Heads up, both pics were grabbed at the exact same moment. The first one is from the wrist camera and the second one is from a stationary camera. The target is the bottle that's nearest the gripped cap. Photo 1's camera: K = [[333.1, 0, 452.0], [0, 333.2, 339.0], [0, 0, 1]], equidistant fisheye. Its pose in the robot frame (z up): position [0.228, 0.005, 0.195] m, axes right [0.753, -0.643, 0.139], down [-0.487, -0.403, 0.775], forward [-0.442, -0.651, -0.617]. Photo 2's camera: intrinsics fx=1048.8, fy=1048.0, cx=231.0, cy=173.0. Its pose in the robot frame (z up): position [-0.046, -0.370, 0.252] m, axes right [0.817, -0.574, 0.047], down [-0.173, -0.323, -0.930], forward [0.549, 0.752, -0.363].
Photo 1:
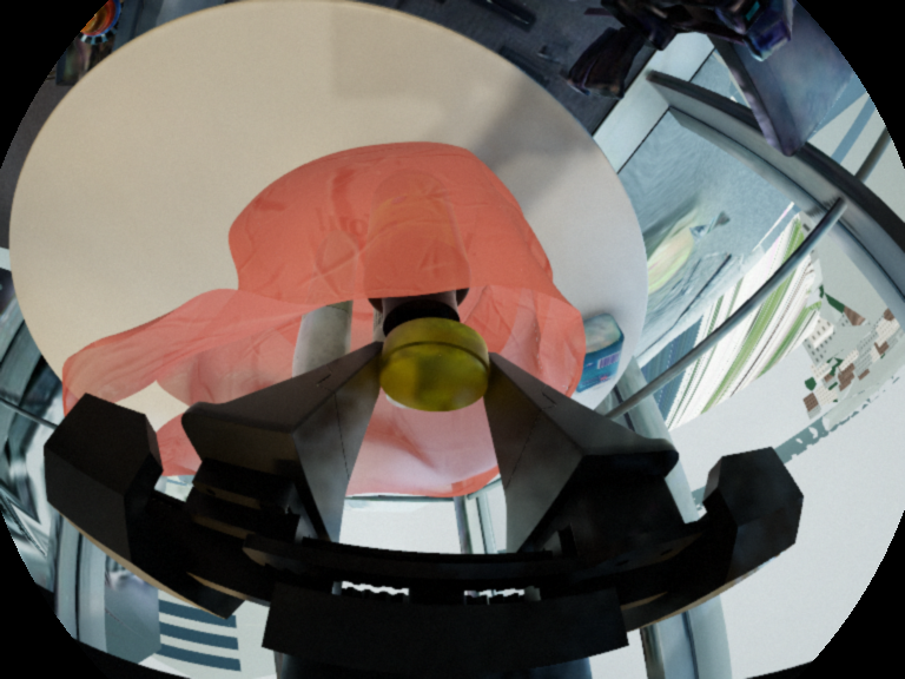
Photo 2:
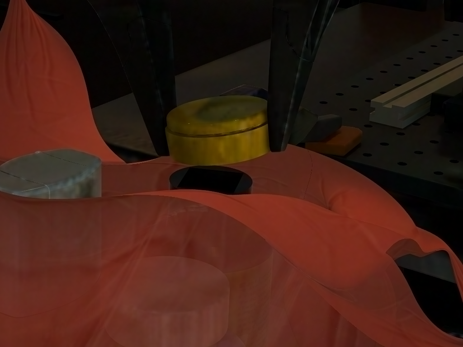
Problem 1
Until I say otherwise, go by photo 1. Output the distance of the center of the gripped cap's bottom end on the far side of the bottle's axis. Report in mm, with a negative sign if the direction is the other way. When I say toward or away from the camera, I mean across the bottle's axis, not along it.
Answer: 0.7
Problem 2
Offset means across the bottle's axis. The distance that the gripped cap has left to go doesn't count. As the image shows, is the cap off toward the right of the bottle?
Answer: Yes
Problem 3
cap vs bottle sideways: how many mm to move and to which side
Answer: 4.0 mm, left
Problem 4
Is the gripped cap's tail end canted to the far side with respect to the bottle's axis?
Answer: no
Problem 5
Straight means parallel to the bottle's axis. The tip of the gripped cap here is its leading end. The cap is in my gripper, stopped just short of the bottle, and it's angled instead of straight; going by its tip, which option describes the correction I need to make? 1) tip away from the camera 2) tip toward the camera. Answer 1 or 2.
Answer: 2
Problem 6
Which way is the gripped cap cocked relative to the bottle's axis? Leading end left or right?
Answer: right
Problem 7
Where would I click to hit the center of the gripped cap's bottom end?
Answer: (435, 354)
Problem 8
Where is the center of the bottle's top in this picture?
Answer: (421, 327)
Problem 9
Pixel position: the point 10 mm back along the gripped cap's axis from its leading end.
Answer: (433, 376)
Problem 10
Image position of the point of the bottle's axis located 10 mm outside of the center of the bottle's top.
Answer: (423, 347)
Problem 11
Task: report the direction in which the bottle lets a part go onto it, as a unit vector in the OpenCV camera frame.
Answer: [-0.14, -0.77, 0.62]
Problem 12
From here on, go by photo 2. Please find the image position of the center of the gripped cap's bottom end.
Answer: (222, 147)
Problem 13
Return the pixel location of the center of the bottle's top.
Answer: (210, 179)
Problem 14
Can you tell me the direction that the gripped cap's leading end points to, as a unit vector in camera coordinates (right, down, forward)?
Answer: [0.11, 0.94, 0.32]
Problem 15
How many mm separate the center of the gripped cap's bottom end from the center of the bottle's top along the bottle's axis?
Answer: 13.3 mm
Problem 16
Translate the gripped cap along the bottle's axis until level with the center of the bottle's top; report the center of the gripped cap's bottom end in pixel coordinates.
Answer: (221, 181)
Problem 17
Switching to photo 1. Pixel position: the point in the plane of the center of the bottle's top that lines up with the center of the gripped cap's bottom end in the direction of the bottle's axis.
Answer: (431, 327)
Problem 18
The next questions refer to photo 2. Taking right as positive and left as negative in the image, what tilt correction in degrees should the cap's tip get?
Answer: -9°
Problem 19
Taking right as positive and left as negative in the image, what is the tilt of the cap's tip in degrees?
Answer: 9°
